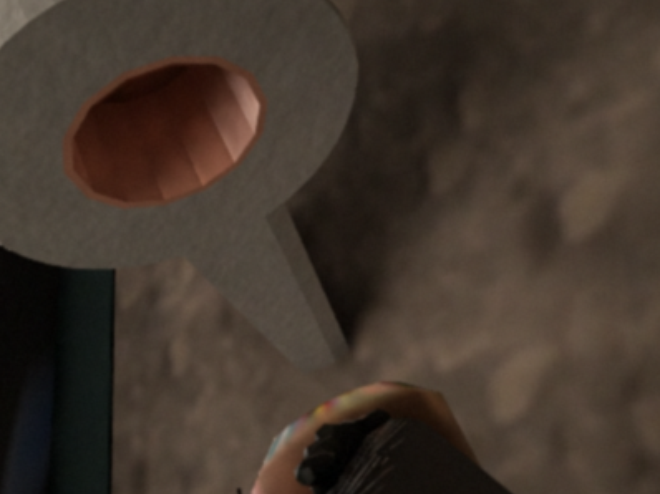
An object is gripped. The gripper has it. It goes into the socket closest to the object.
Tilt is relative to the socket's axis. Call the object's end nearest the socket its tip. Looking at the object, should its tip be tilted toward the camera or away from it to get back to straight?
away
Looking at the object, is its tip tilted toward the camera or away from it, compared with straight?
toward
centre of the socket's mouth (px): (168, 136)
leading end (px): (337, 419)
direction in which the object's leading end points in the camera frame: [-0.43, -0.80, 0.42]
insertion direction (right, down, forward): [-0.41, -0.76, 0.51]
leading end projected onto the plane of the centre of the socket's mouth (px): (197, 124)
